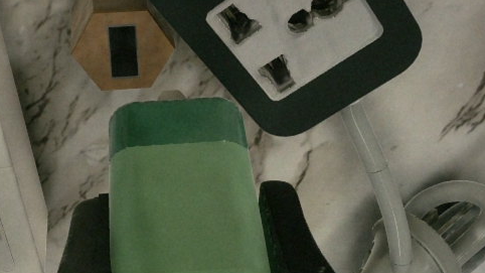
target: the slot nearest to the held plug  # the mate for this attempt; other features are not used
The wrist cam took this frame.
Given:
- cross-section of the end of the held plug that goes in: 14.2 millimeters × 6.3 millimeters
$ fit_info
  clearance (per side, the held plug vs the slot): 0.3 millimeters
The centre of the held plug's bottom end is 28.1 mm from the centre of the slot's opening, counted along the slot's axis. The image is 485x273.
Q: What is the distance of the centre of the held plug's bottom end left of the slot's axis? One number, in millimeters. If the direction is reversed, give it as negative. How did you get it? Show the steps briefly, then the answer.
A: Leading end at (171, 112), slot at (123, 52)
Gap along the axis ≈ 28.1 mm
Pushed straight in, it lands at (162, 48)
Its miss has a component of 38.7 px right
Scale that way ≈ 3.89 px/mm
Offset = 38.7 / 3.89 = 9.9 mm
Answer: -9.9

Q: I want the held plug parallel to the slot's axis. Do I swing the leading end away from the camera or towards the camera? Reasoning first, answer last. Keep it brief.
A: Leading end at (171, 112)
30 mm back along its center line: (180, 214)
If it were straight, that would be at (184, 201)
The difference has a component of 14.0 px away from the camera
At about 3.59 px/mm, that's 14.0 / 3.59 = 3.9 mm
Its rear end leans asin(3.9 / 30) = 7° that way, so its leading end points towards the camera
Answer: away

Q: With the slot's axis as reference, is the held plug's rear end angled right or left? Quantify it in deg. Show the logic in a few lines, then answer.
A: Leading end at (171, 112)
30 mm back along its center line: (180, 214)
If it were straight, that would be at (184, 201)
The difference has a component of 4.9 px left
At about 4.95 px/mm, that's 4.9 / 4.95 = 1.0 mm
Its rear end leans asin(1.0 / 30) = 2° that way, so its leading end points right
Answer: 2° left

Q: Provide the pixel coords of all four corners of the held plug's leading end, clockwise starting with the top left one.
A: (158, 90), (182, 88), (183, 133), (161, 135)

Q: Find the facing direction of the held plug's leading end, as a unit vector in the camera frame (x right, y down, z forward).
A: [-0.09, -0.75, 0.66]

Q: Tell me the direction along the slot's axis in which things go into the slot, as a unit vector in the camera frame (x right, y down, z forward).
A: [-0.11, -0.65, 0.75]

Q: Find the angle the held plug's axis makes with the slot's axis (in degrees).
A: 8
